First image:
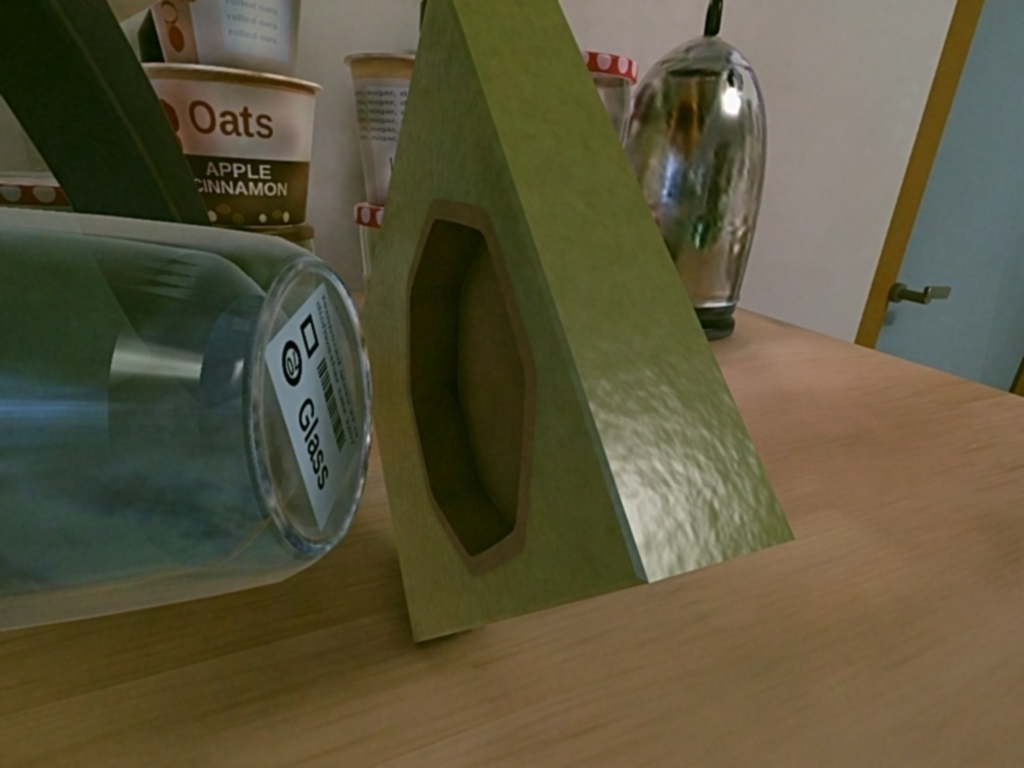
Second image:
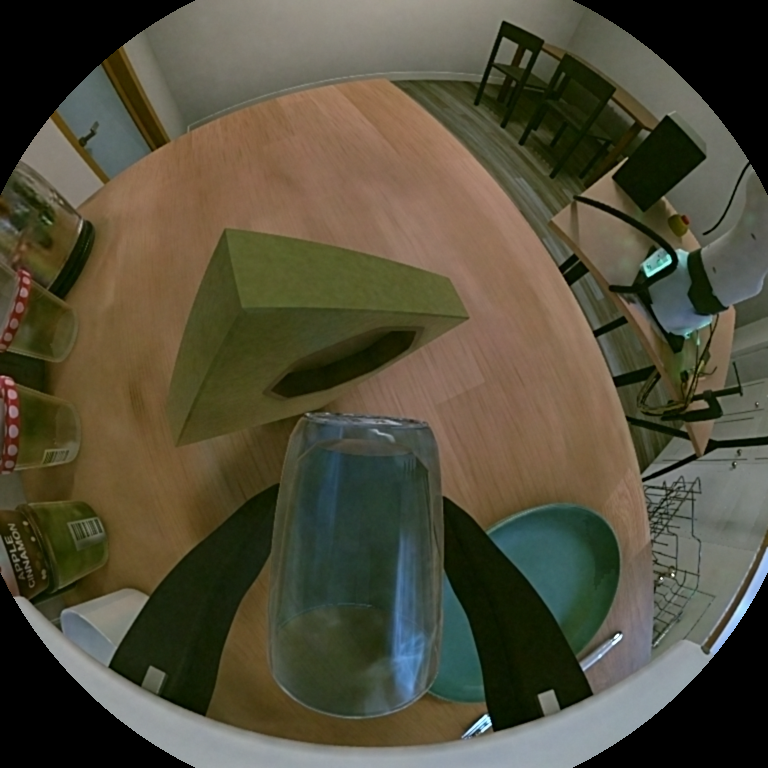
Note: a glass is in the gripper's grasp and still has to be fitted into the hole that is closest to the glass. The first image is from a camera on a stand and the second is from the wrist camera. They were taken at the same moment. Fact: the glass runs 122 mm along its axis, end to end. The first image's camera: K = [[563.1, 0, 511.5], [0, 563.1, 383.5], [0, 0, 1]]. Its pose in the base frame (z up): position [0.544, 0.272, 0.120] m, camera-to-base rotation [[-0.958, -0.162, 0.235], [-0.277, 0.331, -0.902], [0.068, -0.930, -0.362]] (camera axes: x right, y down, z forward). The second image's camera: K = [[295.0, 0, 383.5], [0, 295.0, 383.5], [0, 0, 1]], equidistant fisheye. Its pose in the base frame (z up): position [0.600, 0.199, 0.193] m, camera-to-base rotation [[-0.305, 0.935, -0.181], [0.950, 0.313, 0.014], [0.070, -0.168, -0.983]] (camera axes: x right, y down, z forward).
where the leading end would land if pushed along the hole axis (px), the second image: (345, 367)
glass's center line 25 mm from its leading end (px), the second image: (361, 481)

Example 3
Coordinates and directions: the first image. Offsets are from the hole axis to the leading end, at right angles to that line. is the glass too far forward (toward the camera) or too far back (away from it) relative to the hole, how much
too far back, 0.6 mm

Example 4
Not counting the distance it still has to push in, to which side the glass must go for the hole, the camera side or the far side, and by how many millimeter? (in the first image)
To the camera side, 0.6 mm.

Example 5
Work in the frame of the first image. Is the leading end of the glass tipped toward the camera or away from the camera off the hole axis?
toward

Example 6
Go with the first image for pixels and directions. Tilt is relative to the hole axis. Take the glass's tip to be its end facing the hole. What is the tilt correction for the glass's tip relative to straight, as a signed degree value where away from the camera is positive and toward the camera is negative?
+27°
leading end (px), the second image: (365, 417)
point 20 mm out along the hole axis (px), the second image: (365, 415)
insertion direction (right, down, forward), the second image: [-0.39, -0.91, 0.13]
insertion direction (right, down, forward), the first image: [0.91, -0.09, 0.41]
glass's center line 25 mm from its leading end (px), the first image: (182, 408)
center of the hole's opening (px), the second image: (346, 367)
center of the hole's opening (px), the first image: (452, 387)
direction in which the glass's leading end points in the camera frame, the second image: [0.07, -1.00, 0.05]
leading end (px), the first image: (331, 402)
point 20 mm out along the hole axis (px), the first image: (335, 399)

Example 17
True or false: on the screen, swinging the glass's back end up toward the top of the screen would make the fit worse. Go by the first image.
True
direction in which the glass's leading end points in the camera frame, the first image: [1.00, -0.04, -0.05]
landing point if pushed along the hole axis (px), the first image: (451, 389)

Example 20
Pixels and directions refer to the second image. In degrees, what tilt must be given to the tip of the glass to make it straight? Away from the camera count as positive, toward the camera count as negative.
+7°

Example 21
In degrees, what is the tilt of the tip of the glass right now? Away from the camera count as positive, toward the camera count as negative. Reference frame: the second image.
-7°

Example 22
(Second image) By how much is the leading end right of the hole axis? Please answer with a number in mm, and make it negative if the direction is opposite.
-0.4

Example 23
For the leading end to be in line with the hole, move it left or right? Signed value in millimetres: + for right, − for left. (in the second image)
0.4
